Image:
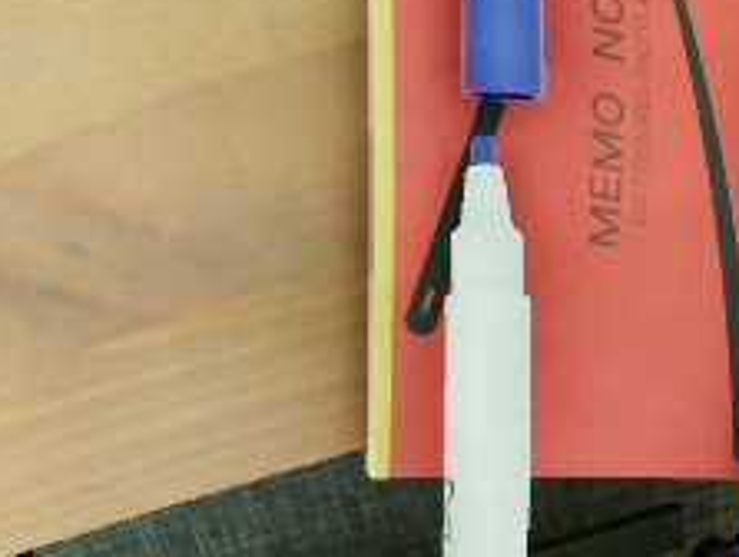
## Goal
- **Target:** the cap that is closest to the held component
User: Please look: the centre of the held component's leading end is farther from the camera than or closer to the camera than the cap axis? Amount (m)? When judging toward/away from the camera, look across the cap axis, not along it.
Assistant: Hard to tell from this view: probably between 0.0210 m closer and 0.0020 m closer. I'd look again from closer, or from another side.

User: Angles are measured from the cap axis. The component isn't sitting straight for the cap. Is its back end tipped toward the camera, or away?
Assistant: Toward

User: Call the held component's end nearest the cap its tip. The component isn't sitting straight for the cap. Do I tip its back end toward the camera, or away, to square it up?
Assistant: Away

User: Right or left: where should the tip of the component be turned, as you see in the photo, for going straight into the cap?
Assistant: right

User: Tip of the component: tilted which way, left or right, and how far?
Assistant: 3° to the left
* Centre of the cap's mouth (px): [503, 95]
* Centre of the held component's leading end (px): [483, 138]
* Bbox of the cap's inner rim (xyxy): [470, 91, 536, 100]
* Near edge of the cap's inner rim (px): [503, 91]
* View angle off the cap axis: 82°
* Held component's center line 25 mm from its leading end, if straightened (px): [480, 275]
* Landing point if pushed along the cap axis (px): [483, 88]
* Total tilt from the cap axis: 14°
